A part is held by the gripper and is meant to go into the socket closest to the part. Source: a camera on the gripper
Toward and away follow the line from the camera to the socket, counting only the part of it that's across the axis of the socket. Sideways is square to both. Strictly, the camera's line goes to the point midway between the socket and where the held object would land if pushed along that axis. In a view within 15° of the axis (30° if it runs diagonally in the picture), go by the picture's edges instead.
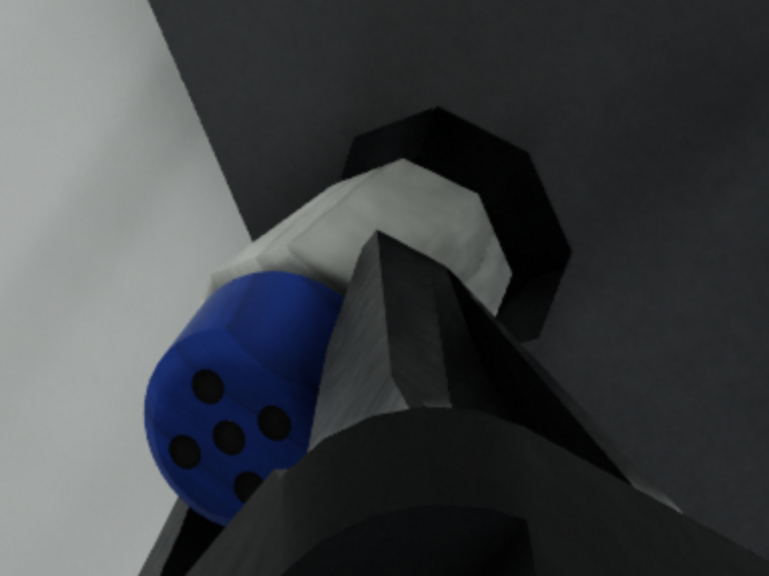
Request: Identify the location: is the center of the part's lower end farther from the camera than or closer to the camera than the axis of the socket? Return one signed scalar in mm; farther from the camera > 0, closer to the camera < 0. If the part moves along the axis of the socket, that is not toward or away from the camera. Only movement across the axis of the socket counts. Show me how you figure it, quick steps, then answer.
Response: Leading end at (411, 260), socket at (444, 235)
Gap along the axis ≈ 4.0 mm
Pushed straight in, it lands at (426, 247)
Its miss has a component of 21.0 px farther from the camera
Scale that way ≈ 7.5 px/mm
Offset = 21.0 / 7.5 = 2.8 mm
Final answer: 2.8

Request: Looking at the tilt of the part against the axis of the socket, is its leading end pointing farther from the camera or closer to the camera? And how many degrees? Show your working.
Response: If it were straight, the part would be seen about 35° from end-on
It's seen about 27° from end-on
Its back end leans 35 - 27 = 8° closer to the camera, so its leading end points farther from the camera
Final answer: Farther, 8 deg
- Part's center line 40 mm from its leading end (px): (259, 408)
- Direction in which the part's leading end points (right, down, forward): [0.33, -0.10, 0.94]
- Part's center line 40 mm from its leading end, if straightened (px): (212, 430)
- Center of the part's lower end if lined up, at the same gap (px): (429, 249)
